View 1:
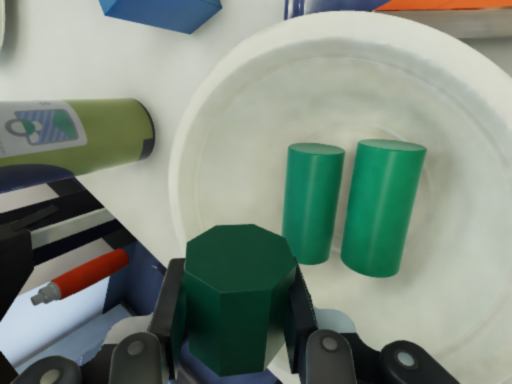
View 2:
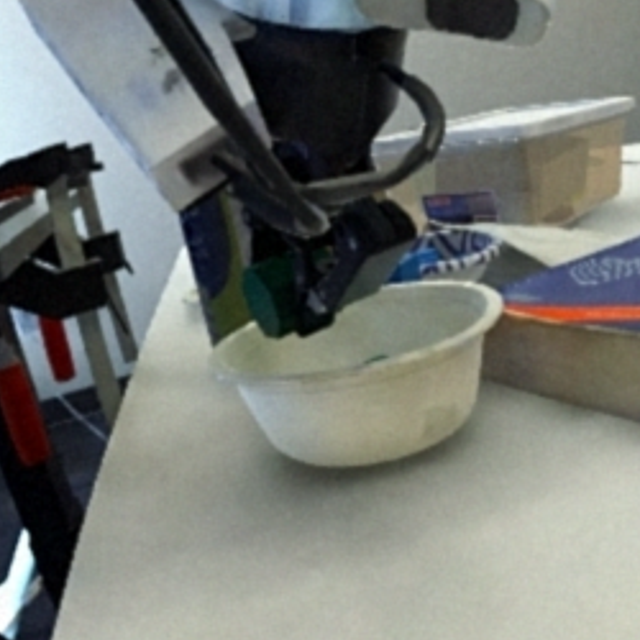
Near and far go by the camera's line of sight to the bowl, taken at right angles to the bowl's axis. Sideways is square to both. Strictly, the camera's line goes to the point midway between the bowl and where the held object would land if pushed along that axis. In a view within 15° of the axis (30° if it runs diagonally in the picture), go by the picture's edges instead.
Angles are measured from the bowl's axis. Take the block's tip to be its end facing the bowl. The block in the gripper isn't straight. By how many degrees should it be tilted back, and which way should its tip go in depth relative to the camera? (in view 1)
6.2°, tip away from the camera

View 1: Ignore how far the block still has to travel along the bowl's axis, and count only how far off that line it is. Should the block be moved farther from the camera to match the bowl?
No
